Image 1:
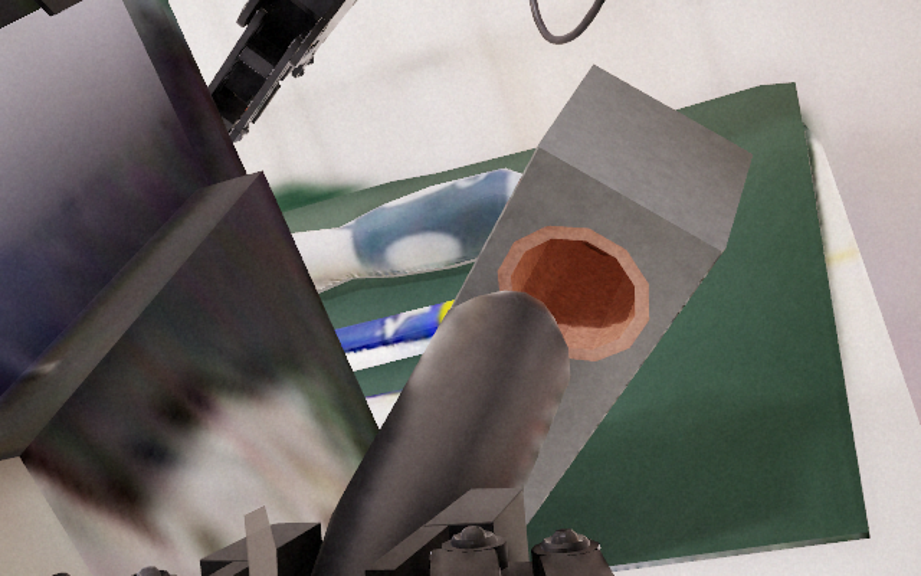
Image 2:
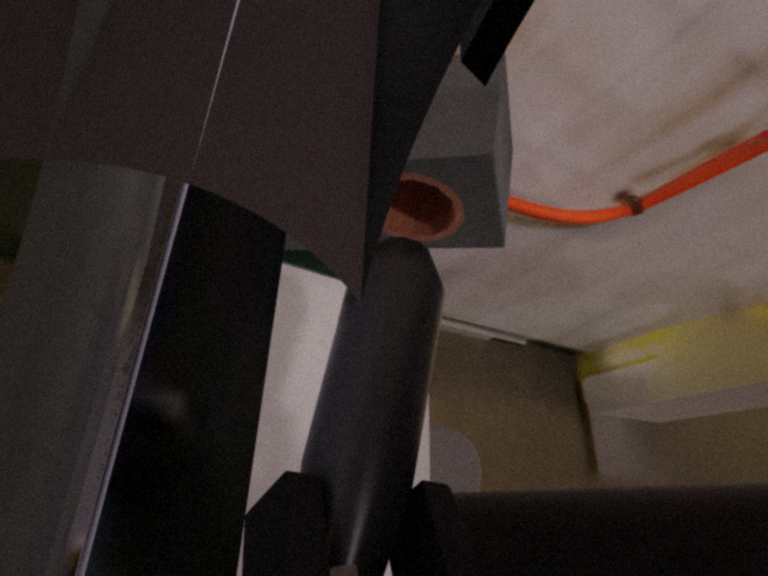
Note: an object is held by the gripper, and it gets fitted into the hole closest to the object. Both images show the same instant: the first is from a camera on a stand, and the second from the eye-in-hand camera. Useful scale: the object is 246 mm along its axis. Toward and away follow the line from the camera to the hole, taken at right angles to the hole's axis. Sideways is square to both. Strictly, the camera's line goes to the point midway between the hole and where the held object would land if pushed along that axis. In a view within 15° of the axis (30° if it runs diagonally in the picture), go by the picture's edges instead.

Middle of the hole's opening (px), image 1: [572, 295]
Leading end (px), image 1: [517, 324]
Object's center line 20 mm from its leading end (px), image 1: [484, 393]
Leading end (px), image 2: [403, 252]
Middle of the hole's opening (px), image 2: [412, 210]
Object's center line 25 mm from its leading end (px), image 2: [384, 343]
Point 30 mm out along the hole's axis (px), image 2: [393, 300]
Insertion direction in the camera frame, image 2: [0.19, -0.84, 0.50]
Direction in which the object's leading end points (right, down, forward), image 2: [0.20, -0.86, 0.47]
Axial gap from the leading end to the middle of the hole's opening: 19.9 mm
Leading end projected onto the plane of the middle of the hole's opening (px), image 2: [416, 194]
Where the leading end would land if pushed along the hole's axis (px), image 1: [548, 268]
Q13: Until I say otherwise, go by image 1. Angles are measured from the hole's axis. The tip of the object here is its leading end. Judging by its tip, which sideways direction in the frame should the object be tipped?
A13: Right
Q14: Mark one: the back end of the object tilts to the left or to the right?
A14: right
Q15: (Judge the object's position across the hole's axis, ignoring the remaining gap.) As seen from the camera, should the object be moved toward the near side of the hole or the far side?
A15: far
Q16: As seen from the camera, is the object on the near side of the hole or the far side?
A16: near
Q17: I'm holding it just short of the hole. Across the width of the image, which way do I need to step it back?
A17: To the right.
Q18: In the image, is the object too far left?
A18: Yes
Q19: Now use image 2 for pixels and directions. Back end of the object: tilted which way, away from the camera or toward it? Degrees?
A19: Away from the camera, 2°
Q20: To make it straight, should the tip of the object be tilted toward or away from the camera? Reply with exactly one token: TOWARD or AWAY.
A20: AWAY
